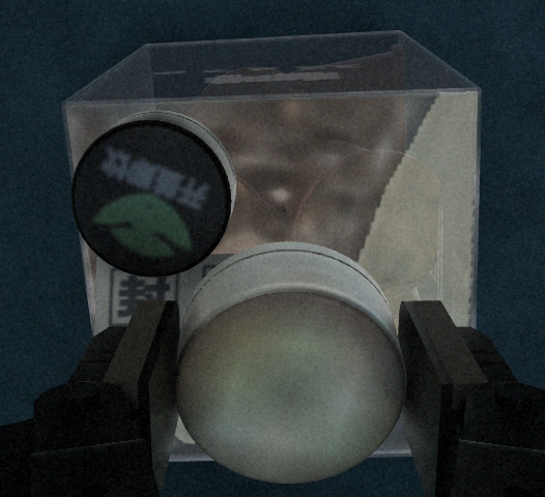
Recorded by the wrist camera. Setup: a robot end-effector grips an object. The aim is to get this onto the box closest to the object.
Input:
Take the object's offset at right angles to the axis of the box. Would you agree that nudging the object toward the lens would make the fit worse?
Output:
No
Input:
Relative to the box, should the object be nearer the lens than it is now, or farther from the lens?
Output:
Nearer
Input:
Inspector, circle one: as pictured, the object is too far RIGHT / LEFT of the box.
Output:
Right
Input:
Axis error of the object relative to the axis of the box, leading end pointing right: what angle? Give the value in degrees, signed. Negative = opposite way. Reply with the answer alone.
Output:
-1
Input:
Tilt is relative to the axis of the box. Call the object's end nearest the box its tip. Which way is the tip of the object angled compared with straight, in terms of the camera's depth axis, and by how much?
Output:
Toward the camera, 5°
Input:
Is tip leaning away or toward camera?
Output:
toward
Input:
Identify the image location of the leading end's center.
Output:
(287, 338)
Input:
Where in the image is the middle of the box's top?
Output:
(281, 292)
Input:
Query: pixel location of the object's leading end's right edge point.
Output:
(393, 334)
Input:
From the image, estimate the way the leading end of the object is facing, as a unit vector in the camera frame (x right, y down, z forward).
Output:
[-0.01, -0.42, 0.91]
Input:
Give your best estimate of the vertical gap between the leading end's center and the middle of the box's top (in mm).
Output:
14.7
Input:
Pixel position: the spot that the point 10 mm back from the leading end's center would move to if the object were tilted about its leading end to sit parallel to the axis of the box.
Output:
(288, 362)
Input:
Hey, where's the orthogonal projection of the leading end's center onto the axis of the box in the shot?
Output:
(282, 321)
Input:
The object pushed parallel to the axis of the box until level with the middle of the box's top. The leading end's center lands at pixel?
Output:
(286, 307)
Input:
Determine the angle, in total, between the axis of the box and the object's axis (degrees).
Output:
5
